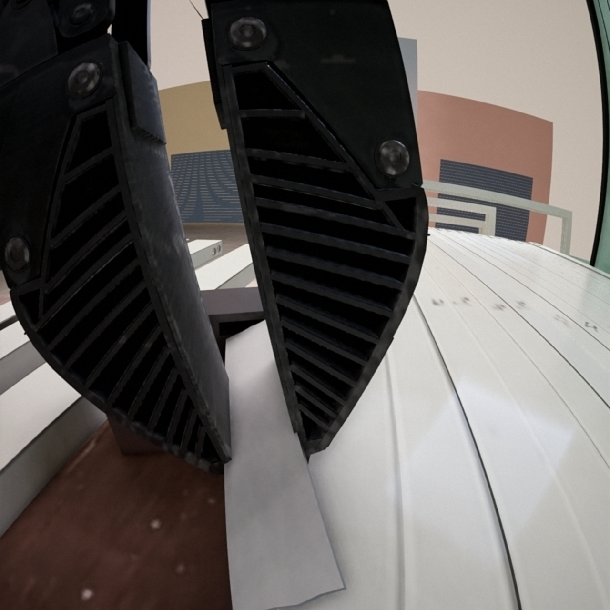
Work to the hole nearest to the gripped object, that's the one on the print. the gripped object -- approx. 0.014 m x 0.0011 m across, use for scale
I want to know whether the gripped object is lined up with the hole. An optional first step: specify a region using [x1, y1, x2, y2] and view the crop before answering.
[160, 260, 330, 430]
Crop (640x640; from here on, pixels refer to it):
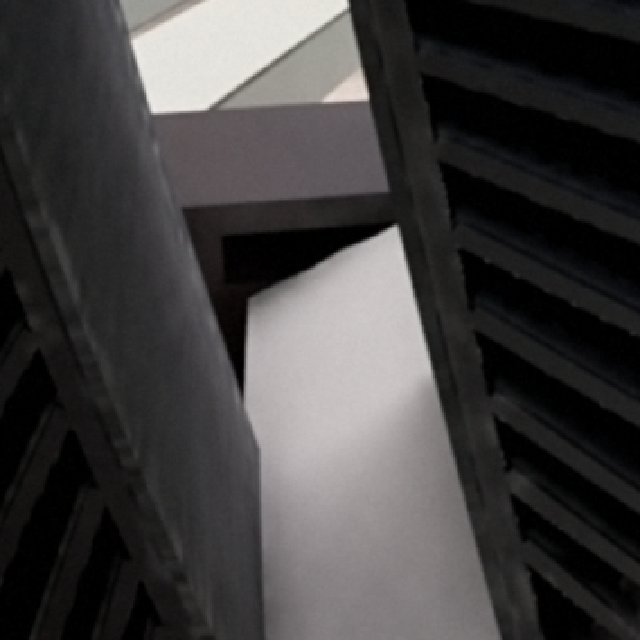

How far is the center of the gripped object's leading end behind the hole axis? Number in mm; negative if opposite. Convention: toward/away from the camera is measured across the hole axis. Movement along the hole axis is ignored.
0.1

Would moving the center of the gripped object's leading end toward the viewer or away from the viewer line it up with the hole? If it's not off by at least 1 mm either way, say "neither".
neither

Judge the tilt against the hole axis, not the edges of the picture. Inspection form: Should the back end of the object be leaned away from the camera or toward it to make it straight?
The back end should be leaned 2° away from the camera.

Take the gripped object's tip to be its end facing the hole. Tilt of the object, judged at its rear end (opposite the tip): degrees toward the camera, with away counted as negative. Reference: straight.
2°

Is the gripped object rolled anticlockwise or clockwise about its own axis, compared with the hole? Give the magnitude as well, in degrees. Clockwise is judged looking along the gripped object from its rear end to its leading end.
26° anticlockwise

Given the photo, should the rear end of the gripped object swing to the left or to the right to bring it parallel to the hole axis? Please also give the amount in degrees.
4° right

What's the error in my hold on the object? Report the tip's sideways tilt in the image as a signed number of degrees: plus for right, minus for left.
4°

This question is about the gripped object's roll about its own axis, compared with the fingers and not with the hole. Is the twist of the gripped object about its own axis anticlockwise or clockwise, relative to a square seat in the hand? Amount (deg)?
14° anticlockwise

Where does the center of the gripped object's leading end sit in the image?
(329, 264)

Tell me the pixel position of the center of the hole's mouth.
(329, 251)

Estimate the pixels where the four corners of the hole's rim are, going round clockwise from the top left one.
(220, 235), (434, 218), (434, 267), (224, 285)

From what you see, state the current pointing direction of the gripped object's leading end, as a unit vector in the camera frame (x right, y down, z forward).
[-0.20, -0.35, 0.92]

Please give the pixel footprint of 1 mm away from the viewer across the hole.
11.2

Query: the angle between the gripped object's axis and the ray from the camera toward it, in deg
25

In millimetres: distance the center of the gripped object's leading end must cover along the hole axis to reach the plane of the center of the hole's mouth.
2.0 mm

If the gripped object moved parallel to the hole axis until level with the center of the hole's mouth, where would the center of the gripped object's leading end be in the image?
(326, 253)
